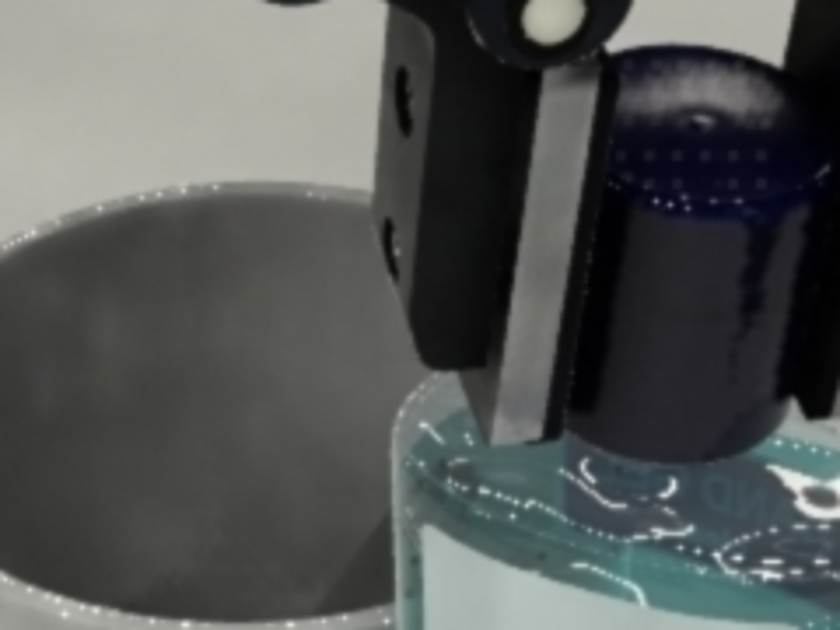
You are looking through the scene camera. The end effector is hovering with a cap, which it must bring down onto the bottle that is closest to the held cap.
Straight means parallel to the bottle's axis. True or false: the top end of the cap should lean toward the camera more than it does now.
False
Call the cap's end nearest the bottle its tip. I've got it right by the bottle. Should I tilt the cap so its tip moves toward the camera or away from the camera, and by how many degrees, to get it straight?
Tip toward the camera, 3°
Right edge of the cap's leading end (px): [792, 394]
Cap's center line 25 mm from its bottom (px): [698, 137]
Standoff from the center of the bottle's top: 4.6 mm
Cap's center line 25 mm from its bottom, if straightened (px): [671, 125]
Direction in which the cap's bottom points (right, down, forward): [-0.11, 0.67, 0.73]
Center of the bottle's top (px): [654, 419]
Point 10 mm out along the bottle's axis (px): [659, 325]
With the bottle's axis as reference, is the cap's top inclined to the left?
No
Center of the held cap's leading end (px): [659, 378]
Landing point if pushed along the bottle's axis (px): [657, 420]
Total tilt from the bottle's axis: 6°
